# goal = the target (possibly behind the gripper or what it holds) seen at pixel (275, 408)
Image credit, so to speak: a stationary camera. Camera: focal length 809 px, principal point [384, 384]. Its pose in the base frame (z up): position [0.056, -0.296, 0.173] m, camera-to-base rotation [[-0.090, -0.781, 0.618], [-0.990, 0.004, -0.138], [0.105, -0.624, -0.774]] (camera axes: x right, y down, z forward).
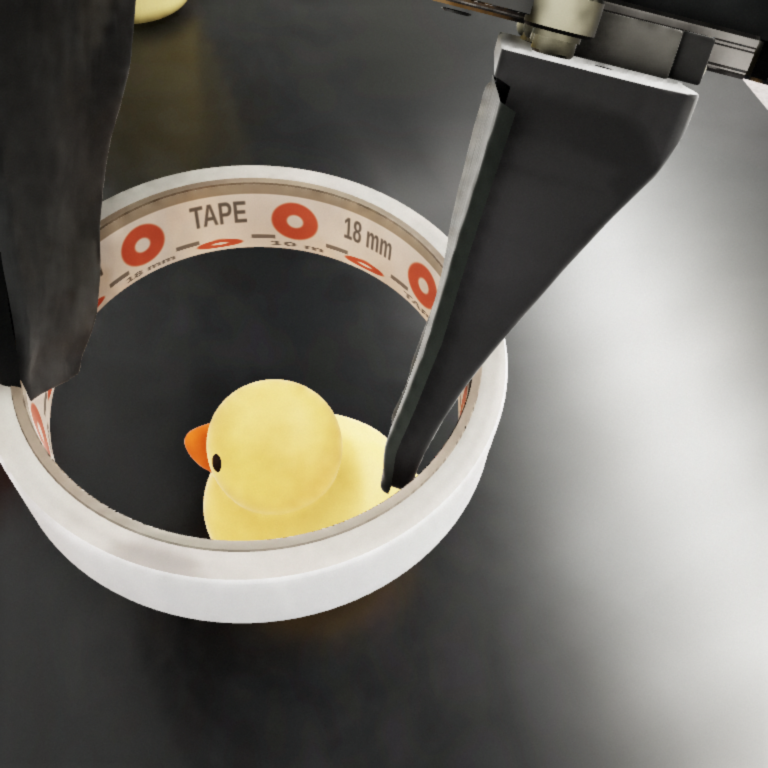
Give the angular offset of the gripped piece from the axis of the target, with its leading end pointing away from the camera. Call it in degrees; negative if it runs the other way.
3

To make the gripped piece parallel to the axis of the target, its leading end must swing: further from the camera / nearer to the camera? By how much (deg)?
nearer, 3°

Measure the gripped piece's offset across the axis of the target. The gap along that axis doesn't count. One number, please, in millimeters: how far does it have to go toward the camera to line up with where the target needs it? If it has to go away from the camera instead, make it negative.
-1.2 mm

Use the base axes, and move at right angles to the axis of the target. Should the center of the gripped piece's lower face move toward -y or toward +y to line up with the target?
-y

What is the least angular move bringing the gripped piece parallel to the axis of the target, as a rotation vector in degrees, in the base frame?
[2, 3, 0]

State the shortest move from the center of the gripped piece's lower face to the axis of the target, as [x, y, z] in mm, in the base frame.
[1.2, -3.3, 0.0]

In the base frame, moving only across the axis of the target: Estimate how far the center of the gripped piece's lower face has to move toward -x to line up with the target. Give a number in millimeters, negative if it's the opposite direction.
-1.2

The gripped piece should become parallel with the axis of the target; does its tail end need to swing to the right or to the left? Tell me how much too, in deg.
right, 2°

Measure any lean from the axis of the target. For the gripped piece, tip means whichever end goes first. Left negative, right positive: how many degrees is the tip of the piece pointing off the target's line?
2°
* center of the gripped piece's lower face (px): [258, 393]
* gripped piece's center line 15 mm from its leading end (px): [253, 345]
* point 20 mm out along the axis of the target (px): [275, 340]
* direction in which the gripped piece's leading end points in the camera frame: [-0.07, 0.58, 0.81]
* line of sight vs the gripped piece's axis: 35°
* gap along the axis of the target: 6.2 mm
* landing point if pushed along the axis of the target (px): [258, 413]
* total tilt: 4°
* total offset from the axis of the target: 3.5 mm
